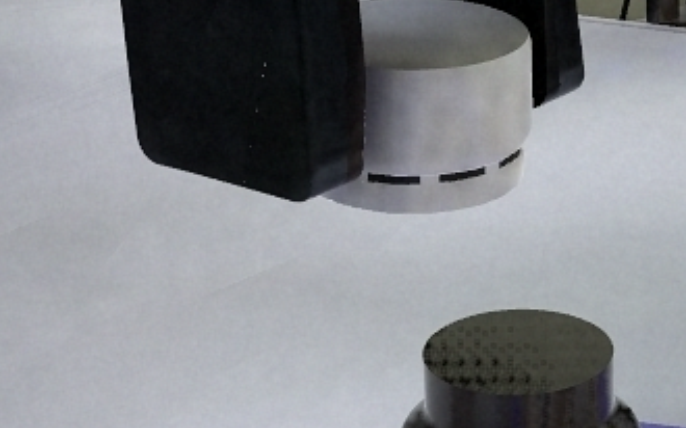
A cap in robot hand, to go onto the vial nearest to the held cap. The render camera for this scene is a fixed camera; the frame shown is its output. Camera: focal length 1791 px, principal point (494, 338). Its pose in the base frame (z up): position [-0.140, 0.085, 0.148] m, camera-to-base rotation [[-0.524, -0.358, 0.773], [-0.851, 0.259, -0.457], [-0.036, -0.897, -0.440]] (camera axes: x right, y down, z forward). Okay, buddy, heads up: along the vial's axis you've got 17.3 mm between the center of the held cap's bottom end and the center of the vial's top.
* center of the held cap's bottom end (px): (412, 170)
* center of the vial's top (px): (518, 349)
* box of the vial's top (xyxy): [422, 309, 614, 394]
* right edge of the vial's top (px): (614, 345)
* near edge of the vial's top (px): (522, 394)
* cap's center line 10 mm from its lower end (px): (411, 67)
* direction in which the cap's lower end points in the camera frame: [-0.02, 0.89, 0.46]
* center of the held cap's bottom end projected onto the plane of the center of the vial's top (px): (422, 338)
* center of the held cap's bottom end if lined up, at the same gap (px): (512, 179)
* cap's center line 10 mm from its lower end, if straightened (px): (406, 66)
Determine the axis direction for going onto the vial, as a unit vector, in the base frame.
[0.00, 0.00, -1.00]
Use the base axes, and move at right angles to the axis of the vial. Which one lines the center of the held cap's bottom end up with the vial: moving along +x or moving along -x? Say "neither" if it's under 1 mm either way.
-x
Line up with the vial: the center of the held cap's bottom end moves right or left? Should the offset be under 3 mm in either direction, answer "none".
right
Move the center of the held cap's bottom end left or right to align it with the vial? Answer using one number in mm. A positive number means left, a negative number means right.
-9
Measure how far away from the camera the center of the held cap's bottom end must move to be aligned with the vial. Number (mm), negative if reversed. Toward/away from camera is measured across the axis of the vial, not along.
-3
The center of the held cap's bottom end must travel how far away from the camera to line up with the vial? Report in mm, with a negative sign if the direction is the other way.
-3
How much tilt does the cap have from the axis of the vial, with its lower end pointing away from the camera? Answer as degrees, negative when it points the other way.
1.4
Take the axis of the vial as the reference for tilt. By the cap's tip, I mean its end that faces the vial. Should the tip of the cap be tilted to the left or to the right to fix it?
The tip should be tilted to the right.
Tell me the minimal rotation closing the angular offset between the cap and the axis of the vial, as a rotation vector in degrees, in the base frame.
[-2, 3, 0]
